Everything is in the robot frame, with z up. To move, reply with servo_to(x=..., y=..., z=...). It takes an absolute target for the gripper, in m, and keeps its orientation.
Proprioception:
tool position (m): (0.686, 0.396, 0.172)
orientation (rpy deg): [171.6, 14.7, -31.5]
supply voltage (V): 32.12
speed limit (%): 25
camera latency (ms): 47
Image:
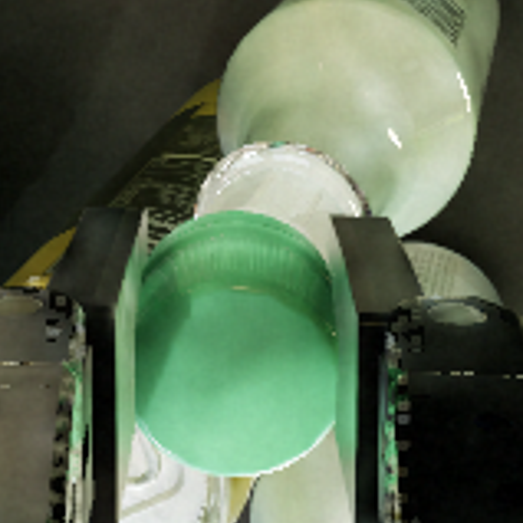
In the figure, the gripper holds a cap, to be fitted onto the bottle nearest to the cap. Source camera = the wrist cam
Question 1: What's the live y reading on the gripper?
0.396 m
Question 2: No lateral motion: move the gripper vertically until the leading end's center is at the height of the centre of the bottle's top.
servo_to(x=0.686, y=0.396, z=0.162)
